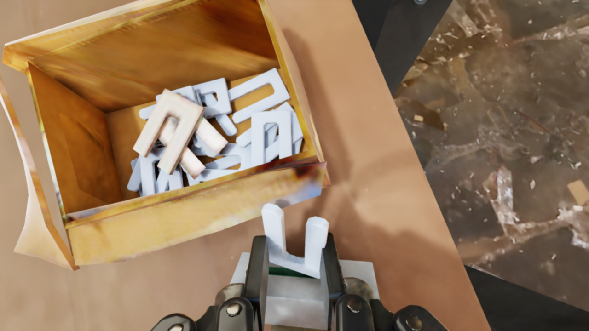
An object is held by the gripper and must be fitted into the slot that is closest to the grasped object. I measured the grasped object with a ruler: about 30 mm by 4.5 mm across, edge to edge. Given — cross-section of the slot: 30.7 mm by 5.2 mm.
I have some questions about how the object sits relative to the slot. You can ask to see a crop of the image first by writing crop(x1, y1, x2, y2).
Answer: crop(180, 130, 350, 300)
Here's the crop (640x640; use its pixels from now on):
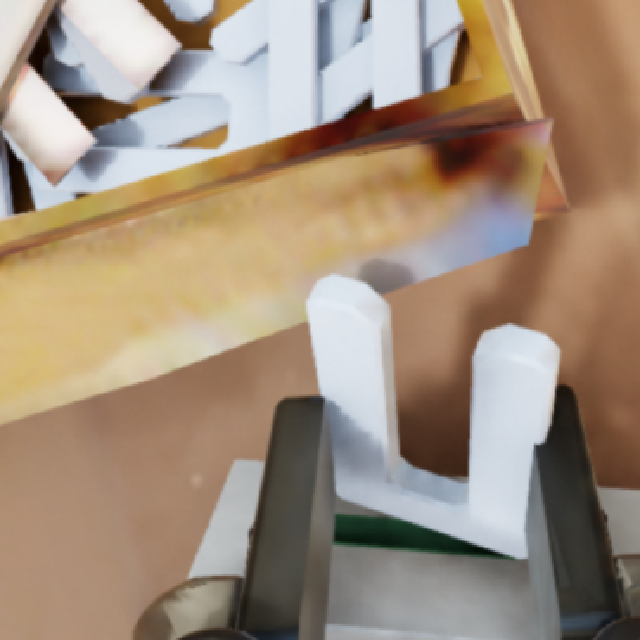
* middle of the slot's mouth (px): [410, 535]
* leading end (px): [433, 516]
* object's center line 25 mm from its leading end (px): [432, 429]
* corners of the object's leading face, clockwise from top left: [346, 471], [536, 534], [527, 564], [334, 497]
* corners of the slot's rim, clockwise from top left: [317, 514], [508, 530], [506, 556], [311, 539]
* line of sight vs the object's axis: 25.2°
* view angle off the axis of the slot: 43.3°
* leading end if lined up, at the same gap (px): [409, 486]
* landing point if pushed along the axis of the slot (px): [434, 565]
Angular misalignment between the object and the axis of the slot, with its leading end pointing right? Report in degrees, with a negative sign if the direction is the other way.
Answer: 0.6
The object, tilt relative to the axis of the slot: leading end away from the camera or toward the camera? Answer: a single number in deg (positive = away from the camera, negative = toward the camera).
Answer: 18.9
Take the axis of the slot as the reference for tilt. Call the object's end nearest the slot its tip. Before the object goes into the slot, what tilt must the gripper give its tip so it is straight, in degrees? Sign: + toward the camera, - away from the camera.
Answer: +18.9°
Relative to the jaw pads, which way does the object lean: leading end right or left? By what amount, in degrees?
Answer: left, 0.1°
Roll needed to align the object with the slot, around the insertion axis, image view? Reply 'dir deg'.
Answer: ccw 13.3
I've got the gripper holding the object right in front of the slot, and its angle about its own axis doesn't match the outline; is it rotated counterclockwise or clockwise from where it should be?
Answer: It's rotated 13.3° clockwise from where it should be.
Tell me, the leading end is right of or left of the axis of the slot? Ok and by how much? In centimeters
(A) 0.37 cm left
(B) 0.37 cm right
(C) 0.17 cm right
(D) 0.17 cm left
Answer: B
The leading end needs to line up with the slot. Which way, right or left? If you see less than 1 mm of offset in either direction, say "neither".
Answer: left
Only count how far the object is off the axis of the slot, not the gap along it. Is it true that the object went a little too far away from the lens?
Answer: No
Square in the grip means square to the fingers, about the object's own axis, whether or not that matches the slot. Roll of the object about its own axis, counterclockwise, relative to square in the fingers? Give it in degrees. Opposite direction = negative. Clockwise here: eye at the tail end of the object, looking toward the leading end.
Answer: -20.9
